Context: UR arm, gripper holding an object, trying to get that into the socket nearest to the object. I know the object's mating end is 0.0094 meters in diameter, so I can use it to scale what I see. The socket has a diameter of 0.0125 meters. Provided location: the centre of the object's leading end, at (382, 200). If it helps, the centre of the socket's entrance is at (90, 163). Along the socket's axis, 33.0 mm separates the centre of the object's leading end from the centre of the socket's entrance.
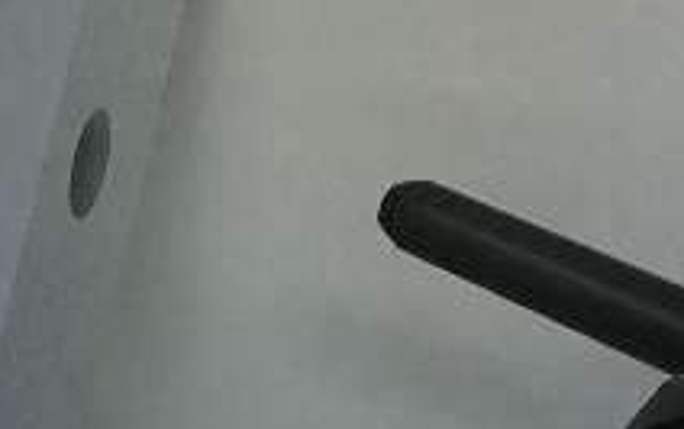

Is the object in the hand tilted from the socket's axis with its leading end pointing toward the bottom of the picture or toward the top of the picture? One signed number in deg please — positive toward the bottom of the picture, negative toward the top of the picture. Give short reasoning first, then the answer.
Leading end at (382, 200)
20 mm back along its center line: (547, 273)
If it were straight, that would be at (561, 232)
The difference has a component of 42.7 px toward the bottom of the picture
At about 9.29 px/mm, that's 42.7 / 9.29 = 4.6 mm
Its rear end leans asin(4.6 / 20) = 13° that way, so its leading end points toward the top of the picture
Answer: -13
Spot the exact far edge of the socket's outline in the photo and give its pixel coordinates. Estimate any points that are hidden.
(106, 166)
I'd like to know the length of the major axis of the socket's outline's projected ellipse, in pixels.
115 px
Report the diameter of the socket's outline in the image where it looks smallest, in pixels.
34 px
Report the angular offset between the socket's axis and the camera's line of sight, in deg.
73 degrees
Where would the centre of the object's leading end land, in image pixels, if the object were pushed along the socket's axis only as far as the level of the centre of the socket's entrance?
(93, 149)
